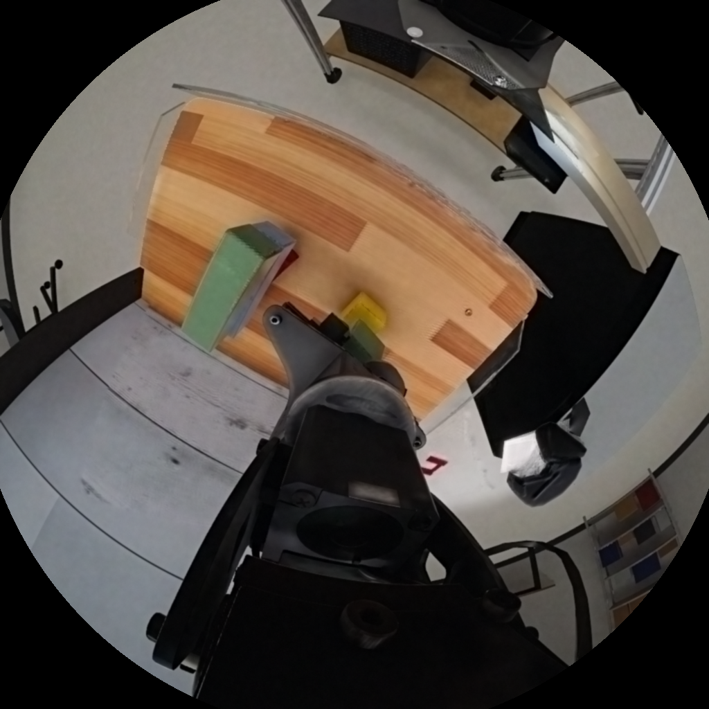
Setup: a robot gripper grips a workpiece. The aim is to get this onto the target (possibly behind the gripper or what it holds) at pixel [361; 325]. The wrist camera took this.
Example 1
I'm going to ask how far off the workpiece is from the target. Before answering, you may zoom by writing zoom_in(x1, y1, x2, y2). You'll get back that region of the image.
zoom_in(310, 270, 430, 390)
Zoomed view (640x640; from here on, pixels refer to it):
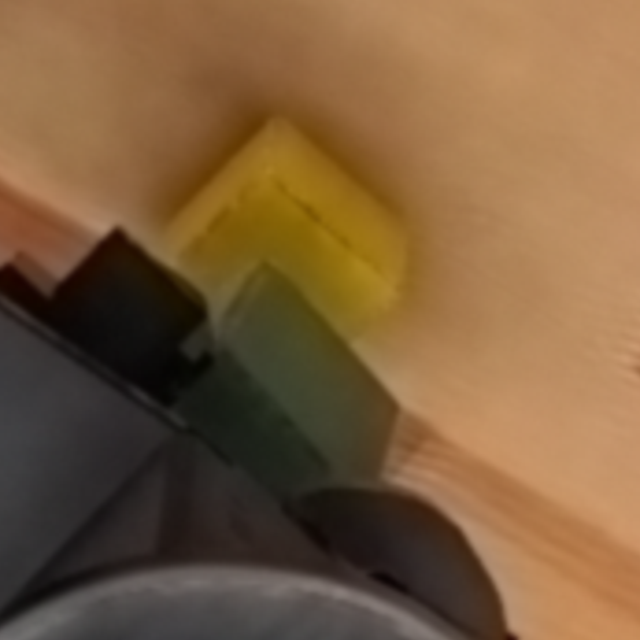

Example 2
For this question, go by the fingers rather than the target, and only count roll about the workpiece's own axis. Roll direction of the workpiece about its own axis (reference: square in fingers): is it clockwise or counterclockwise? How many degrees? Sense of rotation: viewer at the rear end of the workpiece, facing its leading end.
5 degrees clockwise

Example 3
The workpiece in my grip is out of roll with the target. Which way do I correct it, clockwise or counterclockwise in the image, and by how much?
Counterclockwise, by 5°.

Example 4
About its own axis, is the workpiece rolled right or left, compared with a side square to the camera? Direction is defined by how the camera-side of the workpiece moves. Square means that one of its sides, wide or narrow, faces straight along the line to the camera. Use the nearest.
Right

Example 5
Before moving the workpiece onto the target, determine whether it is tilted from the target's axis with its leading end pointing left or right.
Right

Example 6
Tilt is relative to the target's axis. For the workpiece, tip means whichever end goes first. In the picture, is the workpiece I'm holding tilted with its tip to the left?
No

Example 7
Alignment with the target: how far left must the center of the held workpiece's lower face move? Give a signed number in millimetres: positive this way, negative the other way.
0.3

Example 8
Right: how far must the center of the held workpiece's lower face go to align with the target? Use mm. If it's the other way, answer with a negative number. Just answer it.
-0.3
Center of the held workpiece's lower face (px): [258, 388]
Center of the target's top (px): [272, 293]
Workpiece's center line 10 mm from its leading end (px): [241, 423]
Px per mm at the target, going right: 6.5
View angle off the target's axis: 27 degrees
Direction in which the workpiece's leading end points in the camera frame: [0.24, -0.49, 0.84]
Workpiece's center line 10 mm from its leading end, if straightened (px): [252, 427]
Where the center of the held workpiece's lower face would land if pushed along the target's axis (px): [274, 292]
